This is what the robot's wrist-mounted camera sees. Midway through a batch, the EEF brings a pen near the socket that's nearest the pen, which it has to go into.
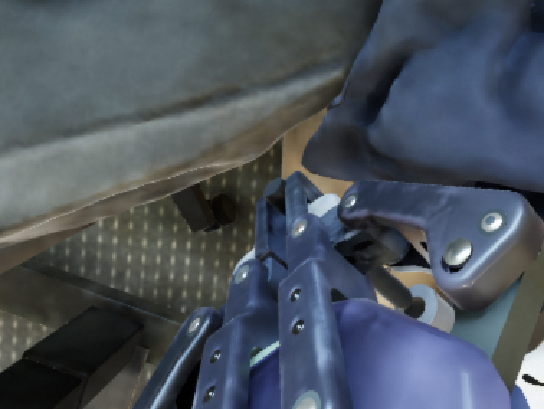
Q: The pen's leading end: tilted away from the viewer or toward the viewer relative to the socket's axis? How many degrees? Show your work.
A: If it were straight, the pen would be seen about 43° from end-on
It's seen about 42° from end-on
Its rear end leans 43 - 42 = 1° toward the viewer, so its leading end points away from the viewer
So: 1° away

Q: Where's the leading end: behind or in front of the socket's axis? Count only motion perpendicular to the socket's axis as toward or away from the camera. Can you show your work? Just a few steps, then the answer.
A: Leading end at (405, 300), socket at (414, 307)
Gap along the axis ≈ 5.4 mm
Pushed straight in, it lands at (411, 305)
Its miss has a component of 4.2 px away from the viewer
Scale that way ≈ 1.62 px/mm
Offset = 4.2 / 1.62 = 2.6 mm
So: behind

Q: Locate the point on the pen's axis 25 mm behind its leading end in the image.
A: (375, 275)

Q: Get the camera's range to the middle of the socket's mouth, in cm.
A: 22.7 cm

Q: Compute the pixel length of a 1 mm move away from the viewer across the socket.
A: 1.6

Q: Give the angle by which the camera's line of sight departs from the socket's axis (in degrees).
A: 42
